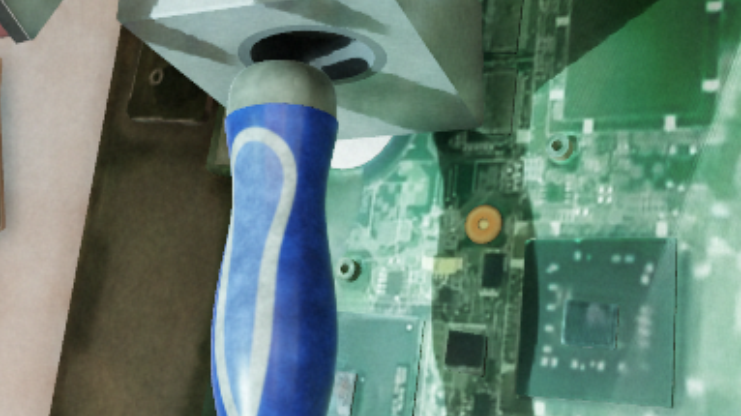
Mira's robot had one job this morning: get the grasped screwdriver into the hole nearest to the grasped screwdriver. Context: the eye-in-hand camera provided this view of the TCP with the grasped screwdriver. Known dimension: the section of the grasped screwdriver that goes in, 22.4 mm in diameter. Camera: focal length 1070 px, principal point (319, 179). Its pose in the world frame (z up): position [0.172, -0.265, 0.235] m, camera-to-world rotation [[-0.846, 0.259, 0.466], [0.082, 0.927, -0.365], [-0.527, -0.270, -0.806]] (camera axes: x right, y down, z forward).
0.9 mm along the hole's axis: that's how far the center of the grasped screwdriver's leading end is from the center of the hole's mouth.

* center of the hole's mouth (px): (312, 57)
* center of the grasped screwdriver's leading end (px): (283, 68)
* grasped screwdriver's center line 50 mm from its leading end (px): (275, 307)
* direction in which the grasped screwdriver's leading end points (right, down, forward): [0.02, -0.95, 0.30]
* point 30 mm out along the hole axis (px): (305, 198)
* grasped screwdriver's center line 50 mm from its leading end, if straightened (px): (270, 307)
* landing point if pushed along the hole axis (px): (284, 65)
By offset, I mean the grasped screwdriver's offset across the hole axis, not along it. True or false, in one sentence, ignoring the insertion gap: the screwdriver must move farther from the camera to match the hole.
False, it must not move farther from the camera.
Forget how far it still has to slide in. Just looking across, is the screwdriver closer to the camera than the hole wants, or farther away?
farther away
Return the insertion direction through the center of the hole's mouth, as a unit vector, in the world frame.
[-0.14, -0.99, 0.00]
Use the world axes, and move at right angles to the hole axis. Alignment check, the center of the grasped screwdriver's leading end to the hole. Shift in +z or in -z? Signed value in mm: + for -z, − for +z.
-1
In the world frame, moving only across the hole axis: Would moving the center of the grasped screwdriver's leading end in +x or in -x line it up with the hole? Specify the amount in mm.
-x, 7 mm
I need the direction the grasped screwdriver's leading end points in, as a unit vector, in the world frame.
[-0.12, -0.99, 0.01]
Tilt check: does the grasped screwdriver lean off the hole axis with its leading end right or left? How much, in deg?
left, 1°
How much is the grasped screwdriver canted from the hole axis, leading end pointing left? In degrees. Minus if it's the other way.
+1
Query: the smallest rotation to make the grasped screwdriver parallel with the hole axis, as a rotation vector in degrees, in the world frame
[0, 0, -1]
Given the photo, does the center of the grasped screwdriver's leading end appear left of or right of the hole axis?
left
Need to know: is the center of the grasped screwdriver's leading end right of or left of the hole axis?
left
